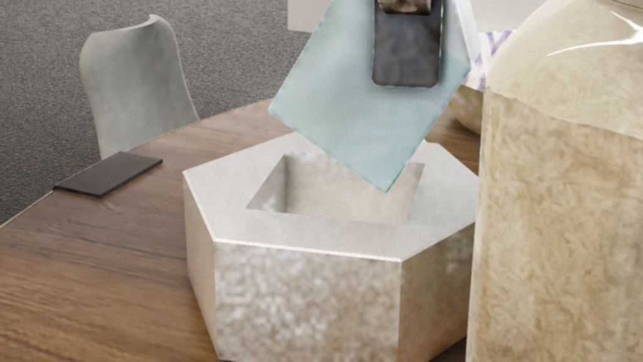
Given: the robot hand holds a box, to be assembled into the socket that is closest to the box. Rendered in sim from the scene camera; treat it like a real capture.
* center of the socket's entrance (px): (339, 185)
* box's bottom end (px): (337, 138)
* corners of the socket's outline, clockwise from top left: (286, 150), (425, 163), (404, 226), (243, 209)
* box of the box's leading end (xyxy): [262, 87, 403, 197]
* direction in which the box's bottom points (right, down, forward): [-0.52, 0.78, 0.34]
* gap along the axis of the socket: 16.8 mm
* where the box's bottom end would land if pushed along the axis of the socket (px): (337, 180)
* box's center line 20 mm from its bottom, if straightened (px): (338, 86)
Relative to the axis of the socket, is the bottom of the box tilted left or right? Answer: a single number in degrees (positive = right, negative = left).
-31
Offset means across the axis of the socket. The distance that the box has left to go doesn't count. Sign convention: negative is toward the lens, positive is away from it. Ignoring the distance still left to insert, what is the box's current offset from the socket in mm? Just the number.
4.4
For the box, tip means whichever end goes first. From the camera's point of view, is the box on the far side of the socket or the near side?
The far side
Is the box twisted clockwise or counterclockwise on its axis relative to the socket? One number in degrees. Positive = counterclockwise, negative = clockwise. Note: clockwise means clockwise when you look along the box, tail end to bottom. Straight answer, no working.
-1
